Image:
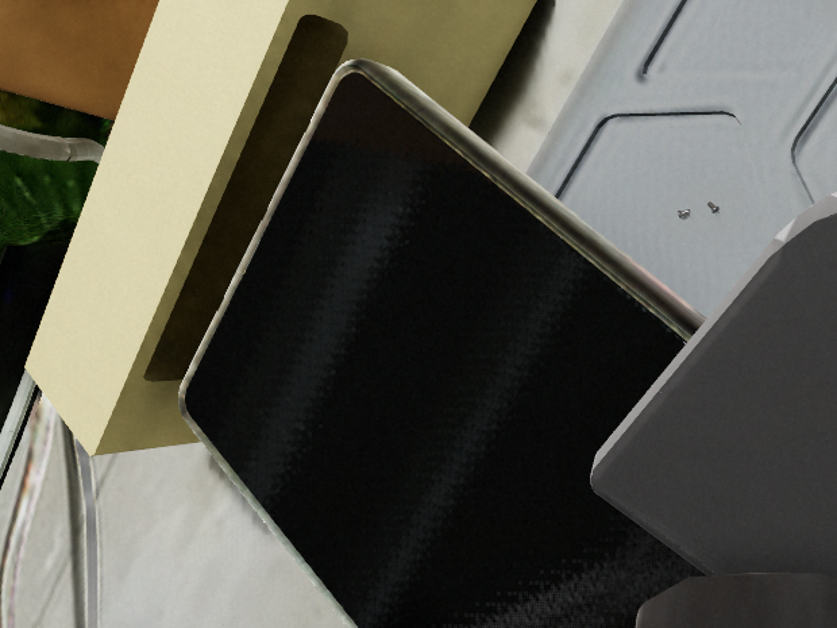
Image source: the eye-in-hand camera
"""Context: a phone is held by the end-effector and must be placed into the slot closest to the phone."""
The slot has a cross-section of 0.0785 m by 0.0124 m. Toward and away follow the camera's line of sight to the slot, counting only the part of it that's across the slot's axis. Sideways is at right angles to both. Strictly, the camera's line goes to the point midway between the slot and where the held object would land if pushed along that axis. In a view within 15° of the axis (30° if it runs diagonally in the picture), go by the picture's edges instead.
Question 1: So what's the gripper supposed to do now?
It's lined up and straight, so push it straight in.

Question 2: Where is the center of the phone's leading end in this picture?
(267, 242)

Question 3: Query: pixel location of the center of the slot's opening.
(240, 217)

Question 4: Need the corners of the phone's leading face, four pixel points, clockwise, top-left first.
(337, 53), (379, 68), (212, 393), (169, 396)

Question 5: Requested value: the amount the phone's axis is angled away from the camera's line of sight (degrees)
50°

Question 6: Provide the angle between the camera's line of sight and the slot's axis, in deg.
48°

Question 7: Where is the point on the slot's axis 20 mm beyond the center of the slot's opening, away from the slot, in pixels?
(302, 277)

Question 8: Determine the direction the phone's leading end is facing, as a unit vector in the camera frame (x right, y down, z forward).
[-0.64, -0.64, 0.43]

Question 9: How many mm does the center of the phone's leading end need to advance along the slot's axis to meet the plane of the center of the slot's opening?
8.9 mm

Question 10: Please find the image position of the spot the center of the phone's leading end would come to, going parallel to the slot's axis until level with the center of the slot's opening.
(241, 216)

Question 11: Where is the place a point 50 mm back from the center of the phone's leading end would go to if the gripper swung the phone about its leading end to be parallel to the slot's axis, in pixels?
(444, 415)
